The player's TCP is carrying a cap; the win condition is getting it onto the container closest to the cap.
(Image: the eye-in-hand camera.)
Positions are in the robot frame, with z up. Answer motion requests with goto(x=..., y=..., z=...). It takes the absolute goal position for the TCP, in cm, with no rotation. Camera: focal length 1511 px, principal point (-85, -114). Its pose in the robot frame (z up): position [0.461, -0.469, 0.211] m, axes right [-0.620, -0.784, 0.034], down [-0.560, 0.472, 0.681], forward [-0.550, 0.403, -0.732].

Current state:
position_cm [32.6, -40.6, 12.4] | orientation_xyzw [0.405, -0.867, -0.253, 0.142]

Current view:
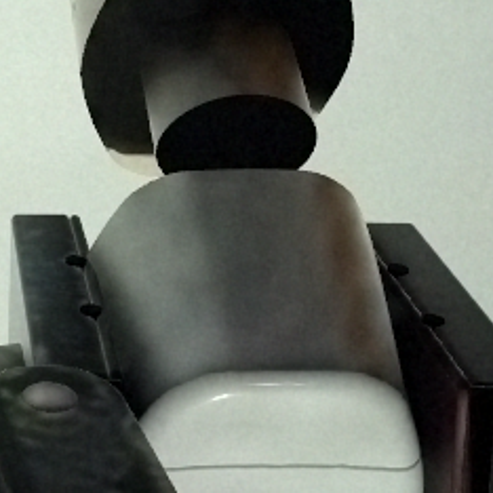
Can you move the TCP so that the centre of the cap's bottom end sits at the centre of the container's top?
goto(x=32.4, y=-41.1, z=10.4)
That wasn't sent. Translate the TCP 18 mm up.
goto(x=32.6, y=-40.6, z=14.2)
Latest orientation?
[0.405, -0.867, -0.253, 0.142]
